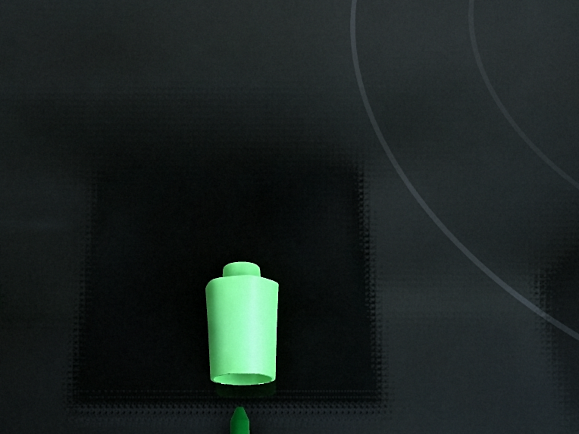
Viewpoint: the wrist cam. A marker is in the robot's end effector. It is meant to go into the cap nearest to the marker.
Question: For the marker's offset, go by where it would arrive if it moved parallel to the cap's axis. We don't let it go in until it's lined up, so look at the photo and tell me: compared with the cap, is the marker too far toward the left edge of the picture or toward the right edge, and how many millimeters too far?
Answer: Toward the left edge, 0.8 mm
